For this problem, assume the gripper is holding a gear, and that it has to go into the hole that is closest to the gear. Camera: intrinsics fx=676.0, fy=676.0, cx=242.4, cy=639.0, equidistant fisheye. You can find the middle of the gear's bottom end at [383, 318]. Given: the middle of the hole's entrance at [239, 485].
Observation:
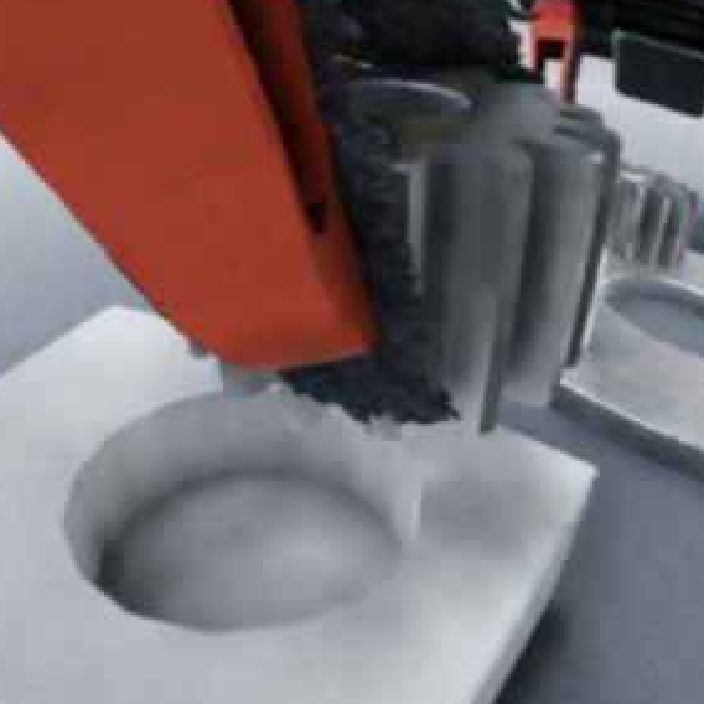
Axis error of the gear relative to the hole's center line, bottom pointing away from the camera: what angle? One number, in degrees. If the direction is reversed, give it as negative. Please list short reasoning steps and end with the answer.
If it were straight, the gear would be seen about 63° from end-on
It's seen about 59° from end-on
Its tail end leans 63 - 59 = 4° closer to the camera, so its bottom points farther from the camera
So: 4
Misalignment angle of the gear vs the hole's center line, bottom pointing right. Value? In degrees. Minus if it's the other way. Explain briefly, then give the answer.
Bottom at [383, 318]
20 mm back along its center line: [382, 145]
If it were straight, that would be at [387, 142]
The difference has a component of 7.0 px left
At about 10.69 px/mm, that's 7.0 / 10.69 = 0.7 mm
Its tail end leans asin(0.7 / 20) = 2° that way, so its bottom points right
So: 2
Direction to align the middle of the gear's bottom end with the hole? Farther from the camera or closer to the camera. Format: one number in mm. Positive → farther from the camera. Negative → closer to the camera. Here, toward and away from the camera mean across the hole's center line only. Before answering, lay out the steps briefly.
Bottom at [383, 318], hole at [239, 485]
Gap along the axis ≈ 19.1 mm
Pushed straight in, it lands at [375, 452]
Its miss has a component of 31.5 px farther from the camera
Scale that way ≈ 5.16 px/mm
Offset = 31.5 / 5.16 = 6.1 mm
So: -6.1
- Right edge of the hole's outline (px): [421, 484]
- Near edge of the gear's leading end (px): [407, 446]
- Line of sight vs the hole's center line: 49 degrees
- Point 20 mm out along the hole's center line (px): [222, 340]
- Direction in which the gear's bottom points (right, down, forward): [0.12, 0.52, 0.85]
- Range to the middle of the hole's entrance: 8.2 cm
